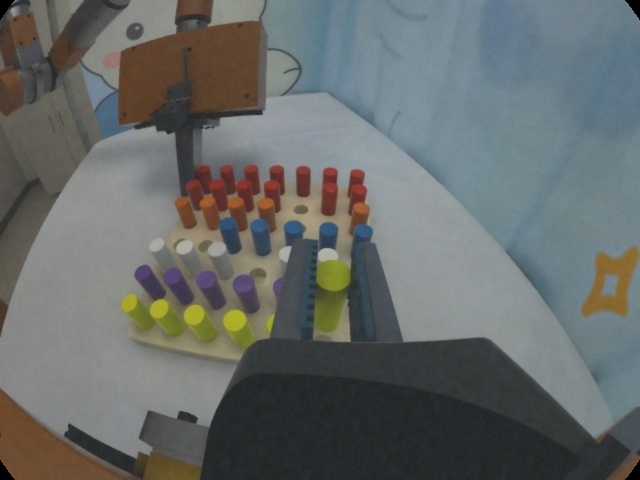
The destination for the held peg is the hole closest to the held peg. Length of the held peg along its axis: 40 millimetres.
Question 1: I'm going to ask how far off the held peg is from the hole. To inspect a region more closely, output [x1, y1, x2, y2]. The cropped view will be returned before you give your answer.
[220, 230, 390, 400]
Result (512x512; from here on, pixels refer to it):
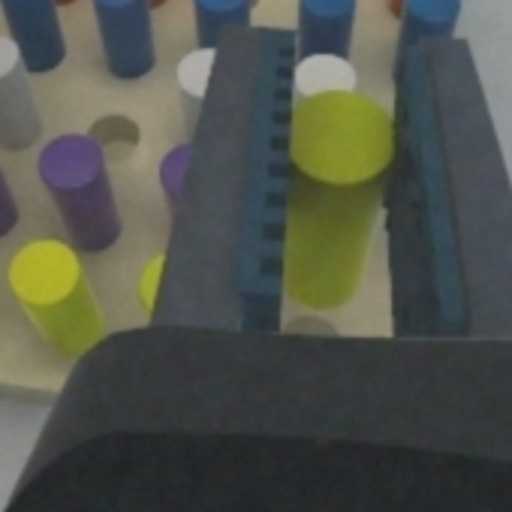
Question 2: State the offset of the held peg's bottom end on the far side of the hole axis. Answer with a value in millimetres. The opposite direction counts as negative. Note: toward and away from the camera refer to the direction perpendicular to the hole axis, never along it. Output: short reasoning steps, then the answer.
Lower end at (319, 271), hole at (309, 345)
Gap along the axis ≈ 47.2 mm
Pushed straight in, it lands at (306, 362)
Its miss has a component of 17.4 px closer to the camera
Scale that way ≈ 4.23 px/mm
Offset = 17.4 / 4.23 = 4.1 mm
So: -4.1
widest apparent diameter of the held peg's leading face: 87 px
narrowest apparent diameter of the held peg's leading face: 77 px
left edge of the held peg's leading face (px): (276, 265)
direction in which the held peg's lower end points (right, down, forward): [-0.04, 0.67, 0.74]
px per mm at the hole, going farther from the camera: 4.2
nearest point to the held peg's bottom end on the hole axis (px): (323, 249)
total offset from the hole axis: 4.1 mm
